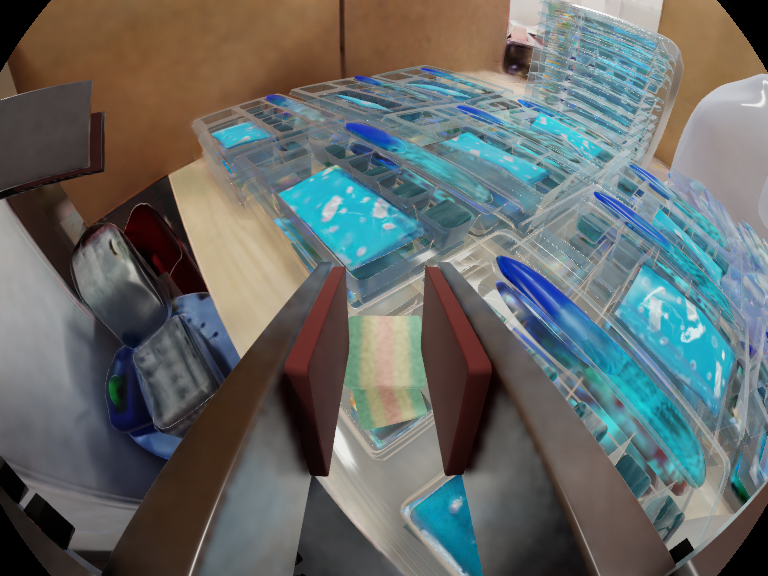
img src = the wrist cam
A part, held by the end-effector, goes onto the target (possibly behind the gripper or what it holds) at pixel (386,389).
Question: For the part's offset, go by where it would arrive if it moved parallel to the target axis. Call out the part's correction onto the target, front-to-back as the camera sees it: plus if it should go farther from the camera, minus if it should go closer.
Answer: -4.9 mm
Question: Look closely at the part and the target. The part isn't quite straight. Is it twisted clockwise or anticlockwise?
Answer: clockwise
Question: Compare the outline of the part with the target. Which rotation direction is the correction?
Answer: Counterclockwise
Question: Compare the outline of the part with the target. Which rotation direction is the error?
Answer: Clockwise
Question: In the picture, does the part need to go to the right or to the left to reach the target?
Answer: It needs to go to the right.
